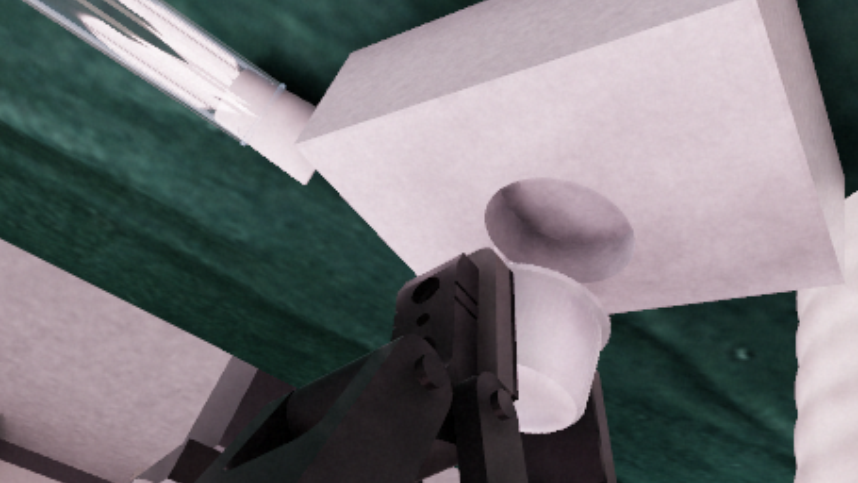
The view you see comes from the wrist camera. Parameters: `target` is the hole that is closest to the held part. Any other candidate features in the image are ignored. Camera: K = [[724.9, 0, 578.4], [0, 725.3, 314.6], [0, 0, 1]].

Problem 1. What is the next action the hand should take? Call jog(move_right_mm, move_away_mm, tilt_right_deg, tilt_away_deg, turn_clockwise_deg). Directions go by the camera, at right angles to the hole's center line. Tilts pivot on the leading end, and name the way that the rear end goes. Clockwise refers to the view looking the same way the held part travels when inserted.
jog(0.2, -5.7, 1, 1, 0)
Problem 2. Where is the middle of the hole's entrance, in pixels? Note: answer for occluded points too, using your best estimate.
[559, 234]
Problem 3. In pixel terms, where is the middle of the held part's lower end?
[535, 314]
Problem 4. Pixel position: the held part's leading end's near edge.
[548, 268]
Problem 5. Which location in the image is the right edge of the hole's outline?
[632, 256]
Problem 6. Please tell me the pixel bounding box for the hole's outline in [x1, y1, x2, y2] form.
[484, 177, 635, 283]
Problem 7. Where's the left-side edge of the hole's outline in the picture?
[484, 212]
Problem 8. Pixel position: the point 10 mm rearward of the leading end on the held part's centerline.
[523, 350]
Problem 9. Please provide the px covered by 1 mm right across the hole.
4.3
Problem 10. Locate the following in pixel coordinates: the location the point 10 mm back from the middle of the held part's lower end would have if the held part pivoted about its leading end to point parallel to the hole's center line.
[524, 351]
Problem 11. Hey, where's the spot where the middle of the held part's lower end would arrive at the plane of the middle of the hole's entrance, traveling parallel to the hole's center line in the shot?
[553, 249]
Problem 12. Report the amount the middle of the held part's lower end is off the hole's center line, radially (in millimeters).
5.8
